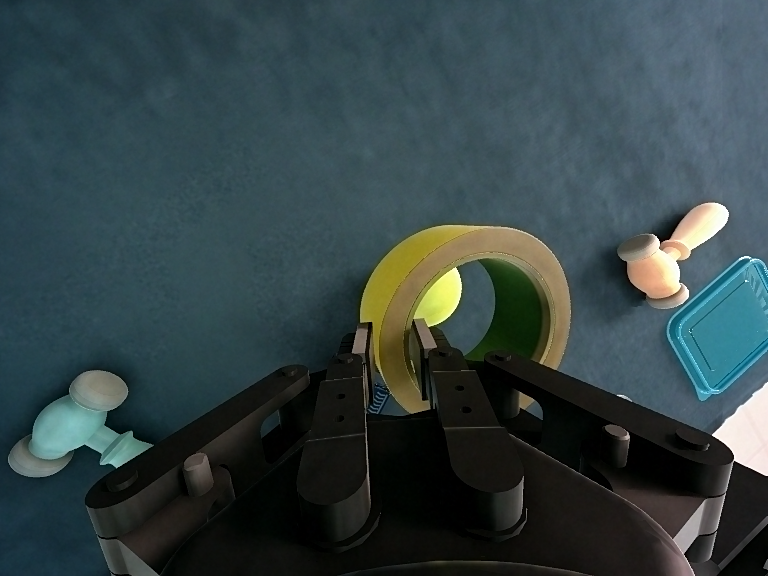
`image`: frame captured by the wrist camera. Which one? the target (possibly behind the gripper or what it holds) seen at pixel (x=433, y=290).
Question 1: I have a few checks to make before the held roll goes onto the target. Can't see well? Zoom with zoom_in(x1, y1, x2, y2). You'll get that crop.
zoom_in(330, 170, 560, 400)
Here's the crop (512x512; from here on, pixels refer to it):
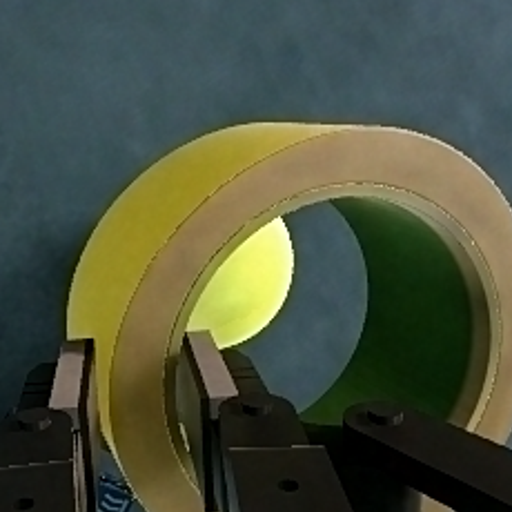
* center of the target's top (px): (231, 268)
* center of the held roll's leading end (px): (248, 308)
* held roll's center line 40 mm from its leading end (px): (320, 354)
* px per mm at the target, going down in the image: 3.1
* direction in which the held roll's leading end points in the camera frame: [-0.24, -0.20, 0.95]
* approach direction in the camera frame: [-0.18, -0.06, 0.98]
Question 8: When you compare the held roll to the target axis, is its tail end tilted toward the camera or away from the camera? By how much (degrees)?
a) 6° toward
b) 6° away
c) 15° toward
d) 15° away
b
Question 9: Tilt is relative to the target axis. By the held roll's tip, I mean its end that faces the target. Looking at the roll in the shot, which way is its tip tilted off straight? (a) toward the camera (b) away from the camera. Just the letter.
a
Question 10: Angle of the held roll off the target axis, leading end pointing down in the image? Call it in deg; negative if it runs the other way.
-7
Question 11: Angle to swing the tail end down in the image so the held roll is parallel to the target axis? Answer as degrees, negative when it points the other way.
-7
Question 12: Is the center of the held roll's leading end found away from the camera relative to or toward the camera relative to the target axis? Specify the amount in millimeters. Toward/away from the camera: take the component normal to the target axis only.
toward, 3 mm
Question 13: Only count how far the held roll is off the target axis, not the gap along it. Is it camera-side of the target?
Yes.
